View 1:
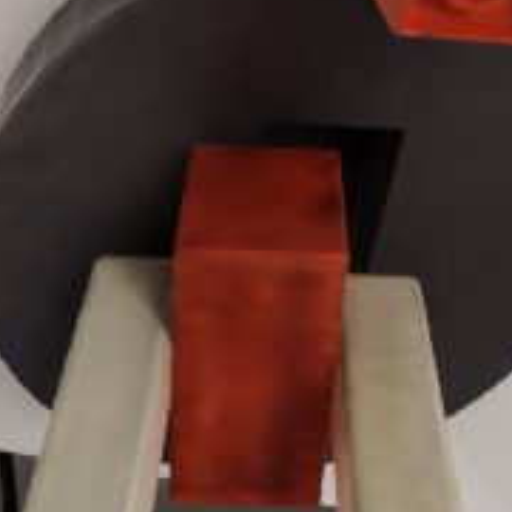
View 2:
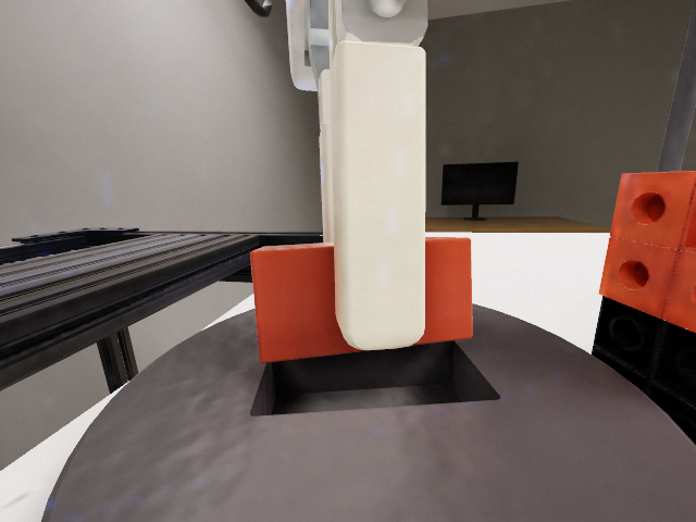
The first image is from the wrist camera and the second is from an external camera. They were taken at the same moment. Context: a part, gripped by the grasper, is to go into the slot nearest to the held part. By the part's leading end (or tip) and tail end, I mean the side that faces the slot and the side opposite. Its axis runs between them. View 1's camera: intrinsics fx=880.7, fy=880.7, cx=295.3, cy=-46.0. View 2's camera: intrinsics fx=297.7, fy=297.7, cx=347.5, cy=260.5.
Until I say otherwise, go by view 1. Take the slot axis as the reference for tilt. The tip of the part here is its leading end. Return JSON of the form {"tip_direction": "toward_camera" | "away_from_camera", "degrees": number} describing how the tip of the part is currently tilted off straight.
{"tip_direction": "away_from_camera", "degrees": 2}
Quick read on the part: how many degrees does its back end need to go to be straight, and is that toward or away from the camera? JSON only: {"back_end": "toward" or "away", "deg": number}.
{"back_end": "away", "deg": 2}
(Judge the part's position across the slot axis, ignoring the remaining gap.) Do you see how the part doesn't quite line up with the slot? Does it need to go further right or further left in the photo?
It needs to go further right.
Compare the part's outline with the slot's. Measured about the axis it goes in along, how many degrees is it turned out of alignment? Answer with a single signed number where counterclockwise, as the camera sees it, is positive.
+6 degrees
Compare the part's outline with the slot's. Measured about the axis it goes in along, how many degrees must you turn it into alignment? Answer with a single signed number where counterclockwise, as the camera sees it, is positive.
-6 degrees
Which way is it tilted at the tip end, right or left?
right
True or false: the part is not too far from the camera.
True
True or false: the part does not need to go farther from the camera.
False
